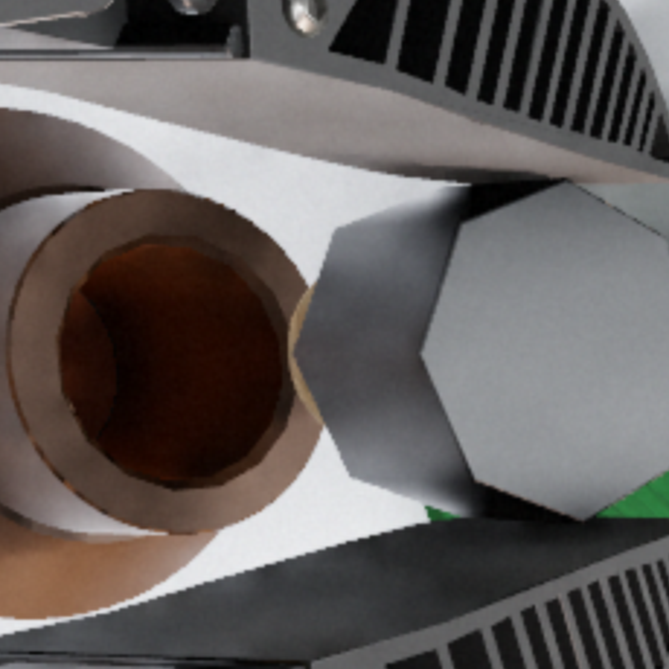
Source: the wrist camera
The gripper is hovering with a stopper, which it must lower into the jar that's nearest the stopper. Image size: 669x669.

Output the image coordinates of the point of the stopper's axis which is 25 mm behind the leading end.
(547,352)
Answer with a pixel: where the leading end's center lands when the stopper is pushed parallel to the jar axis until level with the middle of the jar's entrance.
(275,357)
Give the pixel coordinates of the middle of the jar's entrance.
(184,362)
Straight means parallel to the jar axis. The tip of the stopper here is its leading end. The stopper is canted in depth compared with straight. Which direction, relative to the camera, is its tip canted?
Away from the camera
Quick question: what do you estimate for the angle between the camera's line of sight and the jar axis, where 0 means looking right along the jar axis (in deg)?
38°
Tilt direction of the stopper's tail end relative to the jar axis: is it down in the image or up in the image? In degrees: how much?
Down, 1°
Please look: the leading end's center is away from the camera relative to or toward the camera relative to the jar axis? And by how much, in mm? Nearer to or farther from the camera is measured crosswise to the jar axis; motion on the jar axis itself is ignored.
Away, 10 mm
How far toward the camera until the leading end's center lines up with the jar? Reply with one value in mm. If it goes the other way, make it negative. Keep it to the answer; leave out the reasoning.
10
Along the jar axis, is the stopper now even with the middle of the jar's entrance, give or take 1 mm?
No
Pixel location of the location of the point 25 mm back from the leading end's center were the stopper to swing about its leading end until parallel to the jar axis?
(575,349)
